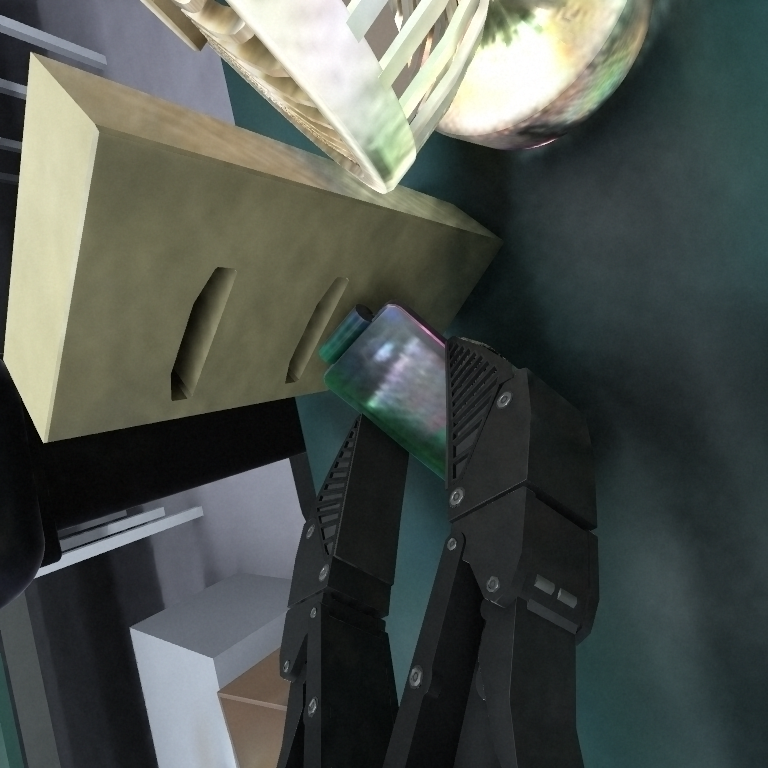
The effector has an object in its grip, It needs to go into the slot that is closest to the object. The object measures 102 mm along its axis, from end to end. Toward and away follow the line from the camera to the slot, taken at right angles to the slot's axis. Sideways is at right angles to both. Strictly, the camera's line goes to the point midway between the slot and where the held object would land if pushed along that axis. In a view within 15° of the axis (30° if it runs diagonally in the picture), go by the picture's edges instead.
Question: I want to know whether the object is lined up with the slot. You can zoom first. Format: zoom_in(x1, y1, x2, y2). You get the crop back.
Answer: zoom_in(160, 130, 480, 450)
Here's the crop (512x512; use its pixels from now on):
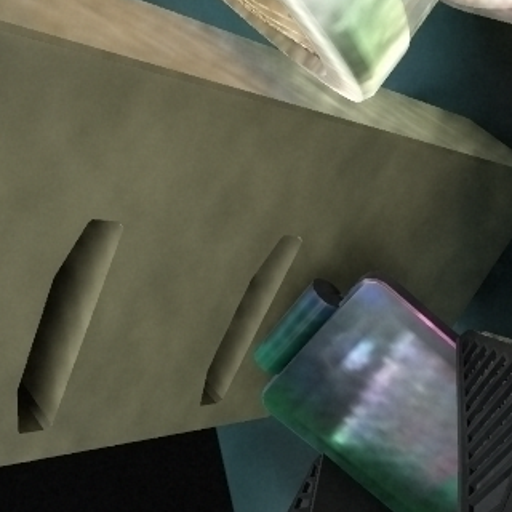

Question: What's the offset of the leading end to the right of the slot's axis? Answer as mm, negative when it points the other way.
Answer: 8.4

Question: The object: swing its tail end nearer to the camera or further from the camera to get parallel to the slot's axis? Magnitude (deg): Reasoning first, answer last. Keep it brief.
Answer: If it were straight, the object would be seen about 57° from end-on
It's seen about 91° from end-on
Its tail end leans 91 - 57 = 34° further from the camera, so its leading end points nearer to the camera
Final answer: nearer, 34 deg

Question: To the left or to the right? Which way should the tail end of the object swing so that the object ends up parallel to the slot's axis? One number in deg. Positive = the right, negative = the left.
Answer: -7

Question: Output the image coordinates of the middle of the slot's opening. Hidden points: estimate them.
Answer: (244, 326)

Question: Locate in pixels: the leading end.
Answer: (283, 316)

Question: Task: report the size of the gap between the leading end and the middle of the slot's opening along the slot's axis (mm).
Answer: 6.0 mm

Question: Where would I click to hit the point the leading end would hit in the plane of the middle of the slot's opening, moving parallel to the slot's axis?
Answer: (268, 301)

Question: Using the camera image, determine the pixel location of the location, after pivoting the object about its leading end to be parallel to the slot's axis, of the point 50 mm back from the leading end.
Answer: (423, 460)
